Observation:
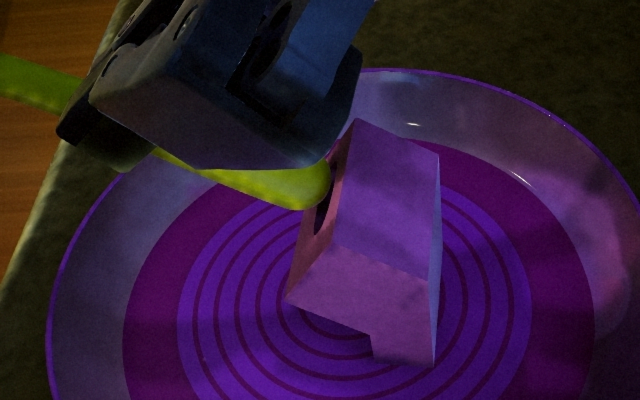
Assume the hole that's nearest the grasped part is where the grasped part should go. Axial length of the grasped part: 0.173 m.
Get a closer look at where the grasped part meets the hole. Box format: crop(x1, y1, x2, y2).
crop(250, 110, 430, 290)
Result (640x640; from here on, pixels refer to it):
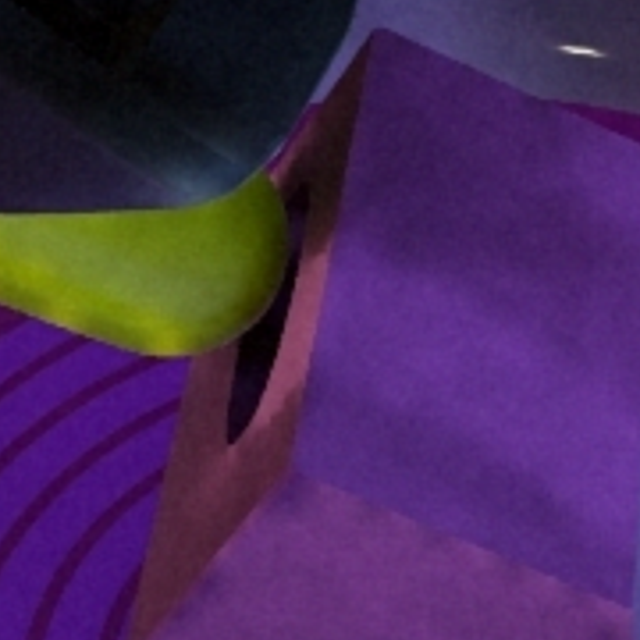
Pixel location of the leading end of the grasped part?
(284, 272)
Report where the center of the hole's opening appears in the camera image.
(268, 310)
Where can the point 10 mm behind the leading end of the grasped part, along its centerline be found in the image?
(165, 231)
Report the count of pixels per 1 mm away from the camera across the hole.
2.8
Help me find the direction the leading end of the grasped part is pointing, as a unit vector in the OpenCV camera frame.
[0.94, 0.32, 0.12]
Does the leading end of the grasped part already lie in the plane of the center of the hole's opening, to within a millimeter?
Yes
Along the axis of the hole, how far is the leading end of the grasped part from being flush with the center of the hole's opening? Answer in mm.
0.2 mm
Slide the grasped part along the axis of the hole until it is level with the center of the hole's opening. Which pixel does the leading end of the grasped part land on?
(286, 273)
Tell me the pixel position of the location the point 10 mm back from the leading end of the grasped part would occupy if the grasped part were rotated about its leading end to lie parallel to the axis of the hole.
(170, 223)
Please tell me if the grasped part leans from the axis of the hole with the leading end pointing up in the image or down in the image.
Up
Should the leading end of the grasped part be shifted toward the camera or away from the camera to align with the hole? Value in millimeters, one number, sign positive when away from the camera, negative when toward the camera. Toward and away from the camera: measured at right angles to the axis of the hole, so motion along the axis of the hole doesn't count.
0.8
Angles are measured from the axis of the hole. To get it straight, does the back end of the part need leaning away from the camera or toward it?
Toward the camera
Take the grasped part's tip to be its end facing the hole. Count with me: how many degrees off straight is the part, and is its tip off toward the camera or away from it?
6 degrees, toward the camera.
